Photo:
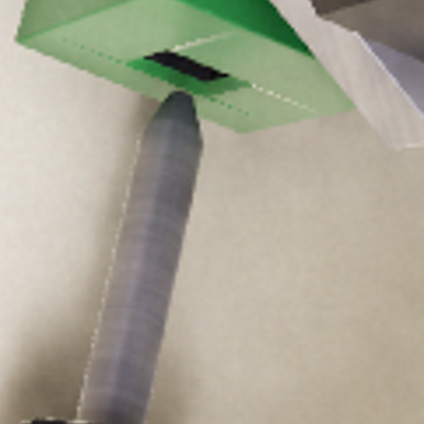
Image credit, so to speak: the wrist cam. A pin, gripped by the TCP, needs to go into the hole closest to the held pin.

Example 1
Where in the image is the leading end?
(181, 94)

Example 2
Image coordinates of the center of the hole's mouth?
(187, 70)

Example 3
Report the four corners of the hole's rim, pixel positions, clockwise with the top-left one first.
(136, 62), (171, 50), (240, 79), (203, 90)

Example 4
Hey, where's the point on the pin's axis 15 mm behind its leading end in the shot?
(143, 271)

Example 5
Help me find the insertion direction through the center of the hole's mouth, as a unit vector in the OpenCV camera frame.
[0.29, -0.93, 0.21]

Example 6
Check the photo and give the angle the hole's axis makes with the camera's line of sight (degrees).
74 degrees

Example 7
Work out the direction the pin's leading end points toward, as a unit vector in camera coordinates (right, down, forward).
[0.23, -0.90, 0.37]

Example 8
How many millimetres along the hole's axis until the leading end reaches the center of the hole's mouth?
2.0 mm

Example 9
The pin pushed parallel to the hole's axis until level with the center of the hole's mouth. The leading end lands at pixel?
(188, 70)

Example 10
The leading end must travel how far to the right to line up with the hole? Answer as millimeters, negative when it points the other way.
-0.1

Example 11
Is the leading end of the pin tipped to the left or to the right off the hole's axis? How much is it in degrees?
left, 3 degrees

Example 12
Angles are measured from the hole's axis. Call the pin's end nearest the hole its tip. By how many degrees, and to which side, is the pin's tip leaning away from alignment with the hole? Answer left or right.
3 degrees, left

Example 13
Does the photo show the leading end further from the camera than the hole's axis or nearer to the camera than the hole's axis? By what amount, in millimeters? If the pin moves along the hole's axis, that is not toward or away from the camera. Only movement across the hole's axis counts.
nearer, 0.1 mm

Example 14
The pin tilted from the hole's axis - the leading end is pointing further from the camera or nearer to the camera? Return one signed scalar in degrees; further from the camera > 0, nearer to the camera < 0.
10

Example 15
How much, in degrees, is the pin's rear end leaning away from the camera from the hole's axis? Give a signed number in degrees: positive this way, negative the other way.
-10
